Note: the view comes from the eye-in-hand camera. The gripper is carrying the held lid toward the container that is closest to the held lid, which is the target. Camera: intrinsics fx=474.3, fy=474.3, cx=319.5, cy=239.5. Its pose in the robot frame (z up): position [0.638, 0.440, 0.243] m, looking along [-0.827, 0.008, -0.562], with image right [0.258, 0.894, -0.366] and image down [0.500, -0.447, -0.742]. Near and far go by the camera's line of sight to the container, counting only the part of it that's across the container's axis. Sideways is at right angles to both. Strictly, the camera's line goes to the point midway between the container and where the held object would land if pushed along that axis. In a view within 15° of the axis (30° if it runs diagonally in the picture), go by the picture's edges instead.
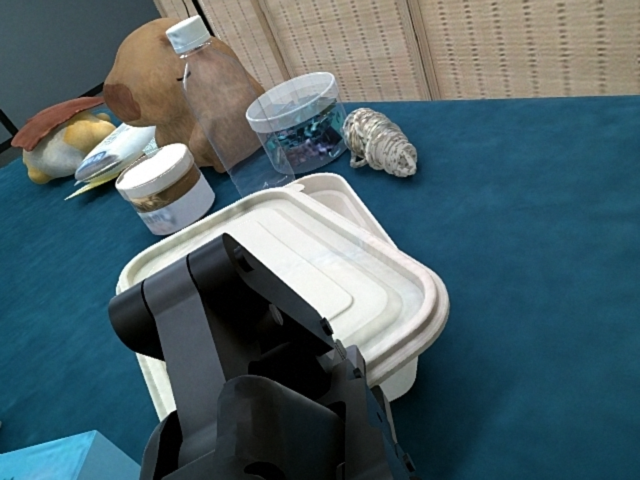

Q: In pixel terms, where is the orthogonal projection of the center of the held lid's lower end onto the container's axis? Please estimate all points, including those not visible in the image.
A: (265, 251)
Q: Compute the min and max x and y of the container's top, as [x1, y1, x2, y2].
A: [175, 173, 421, 428]
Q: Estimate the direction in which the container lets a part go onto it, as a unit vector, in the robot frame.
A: [0.00, 0.00, -1.00]
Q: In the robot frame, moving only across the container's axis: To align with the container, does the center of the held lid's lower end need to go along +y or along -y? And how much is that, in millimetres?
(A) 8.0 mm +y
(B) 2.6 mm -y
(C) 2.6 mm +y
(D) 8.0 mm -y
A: A
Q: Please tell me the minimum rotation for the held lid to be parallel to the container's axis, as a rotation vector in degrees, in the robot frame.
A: [6, 1, 0]
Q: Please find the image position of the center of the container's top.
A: (276, 270)
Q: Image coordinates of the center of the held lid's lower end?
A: (260, 286)
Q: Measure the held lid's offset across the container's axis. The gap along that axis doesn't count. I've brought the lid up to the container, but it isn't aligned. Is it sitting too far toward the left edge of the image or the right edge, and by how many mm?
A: The left edge, 12.3 mm
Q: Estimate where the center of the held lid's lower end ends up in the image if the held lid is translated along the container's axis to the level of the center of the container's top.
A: (272, 306)
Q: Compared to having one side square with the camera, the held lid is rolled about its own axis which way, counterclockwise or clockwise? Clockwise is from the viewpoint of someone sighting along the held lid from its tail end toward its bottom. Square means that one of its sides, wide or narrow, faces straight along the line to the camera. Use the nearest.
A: counterclockwise
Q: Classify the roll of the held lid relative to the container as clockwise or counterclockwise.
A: counterclockwise
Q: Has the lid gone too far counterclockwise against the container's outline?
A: Yes
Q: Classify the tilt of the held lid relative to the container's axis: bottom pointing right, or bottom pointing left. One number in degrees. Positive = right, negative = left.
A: -6.4
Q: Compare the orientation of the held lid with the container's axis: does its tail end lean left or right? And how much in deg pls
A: right, 6.4 degrees
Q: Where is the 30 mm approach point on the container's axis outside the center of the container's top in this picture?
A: (253, 232)
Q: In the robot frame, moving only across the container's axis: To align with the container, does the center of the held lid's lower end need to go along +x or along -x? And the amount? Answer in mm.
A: -x, 28.7 mm
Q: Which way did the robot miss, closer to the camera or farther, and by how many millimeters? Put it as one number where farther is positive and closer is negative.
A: -27.1 mm
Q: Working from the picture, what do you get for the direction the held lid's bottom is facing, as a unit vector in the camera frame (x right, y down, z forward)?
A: [0.27, 0.80, 0.54]
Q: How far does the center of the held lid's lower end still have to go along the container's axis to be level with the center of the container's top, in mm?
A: 15.3 mm
